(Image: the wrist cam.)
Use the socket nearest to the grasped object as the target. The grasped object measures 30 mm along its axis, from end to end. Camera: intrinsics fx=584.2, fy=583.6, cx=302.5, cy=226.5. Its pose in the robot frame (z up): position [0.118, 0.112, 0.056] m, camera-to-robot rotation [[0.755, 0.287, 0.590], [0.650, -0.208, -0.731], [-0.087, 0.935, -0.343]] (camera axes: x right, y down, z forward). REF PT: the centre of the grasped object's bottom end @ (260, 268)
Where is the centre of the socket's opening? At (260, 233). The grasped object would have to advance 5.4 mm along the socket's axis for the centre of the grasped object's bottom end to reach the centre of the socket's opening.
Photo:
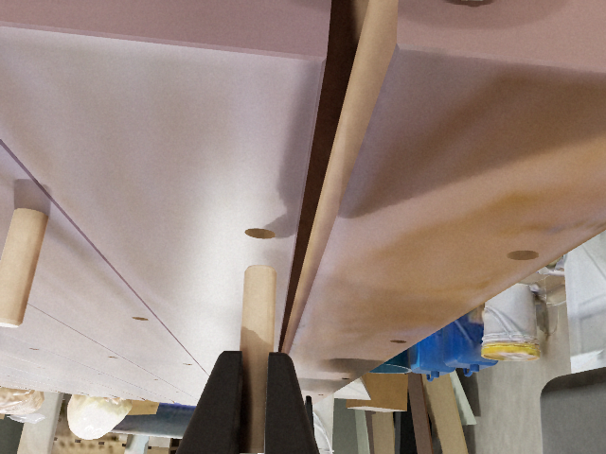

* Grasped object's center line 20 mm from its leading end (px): (254, 387)
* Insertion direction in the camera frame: [0.09, -0.94, 0.34]
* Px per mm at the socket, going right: 5.8
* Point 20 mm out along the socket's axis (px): (246, 350)
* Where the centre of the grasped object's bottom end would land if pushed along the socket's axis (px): (264, 239)
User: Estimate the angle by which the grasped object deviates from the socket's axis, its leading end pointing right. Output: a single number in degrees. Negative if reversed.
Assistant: -4
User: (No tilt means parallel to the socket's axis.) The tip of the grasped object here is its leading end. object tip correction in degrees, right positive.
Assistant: 4
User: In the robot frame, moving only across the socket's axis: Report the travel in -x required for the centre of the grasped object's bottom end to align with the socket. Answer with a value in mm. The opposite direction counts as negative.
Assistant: 2.3
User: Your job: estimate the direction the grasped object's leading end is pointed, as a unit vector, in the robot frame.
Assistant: [-0.04, -0.05, -1.00]
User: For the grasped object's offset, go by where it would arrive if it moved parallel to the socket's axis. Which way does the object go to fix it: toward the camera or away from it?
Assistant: Toward the camera, 2.9 mm.
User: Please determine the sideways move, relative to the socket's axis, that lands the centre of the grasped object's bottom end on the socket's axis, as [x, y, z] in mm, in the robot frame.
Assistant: [-2.3, 1.9, 0.0]
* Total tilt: 4 deg
